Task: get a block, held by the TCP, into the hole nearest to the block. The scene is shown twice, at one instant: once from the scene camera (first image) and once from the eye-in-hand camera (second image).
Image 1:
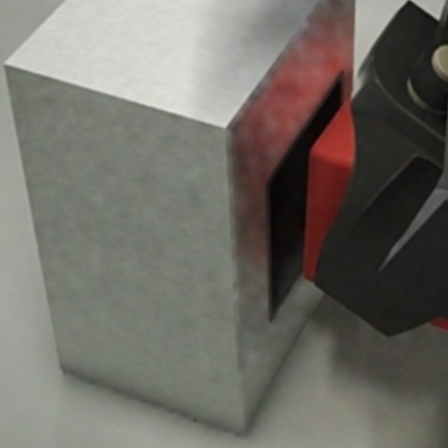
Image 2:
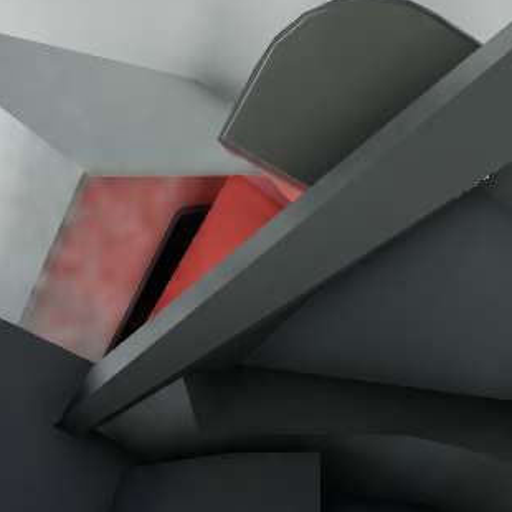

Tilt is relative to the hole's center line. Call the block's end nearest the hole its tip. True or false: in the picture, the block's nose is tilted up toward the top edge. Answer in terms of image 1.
True

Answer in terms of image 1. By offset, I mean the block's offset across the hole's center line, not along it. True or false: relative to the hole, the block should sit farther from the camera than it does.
False

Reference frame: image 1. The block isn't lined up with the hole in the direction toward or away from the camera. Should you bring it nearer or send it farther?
Nearer

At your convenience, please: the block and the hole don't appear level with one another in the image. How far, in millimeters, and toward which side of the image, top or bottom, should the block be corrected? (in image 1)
Toward the bottom, 7.6 mm

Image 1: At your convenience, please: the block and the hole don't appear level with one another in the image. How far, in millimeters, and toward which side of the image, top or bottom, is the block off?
Toward the top, 7.6 mm
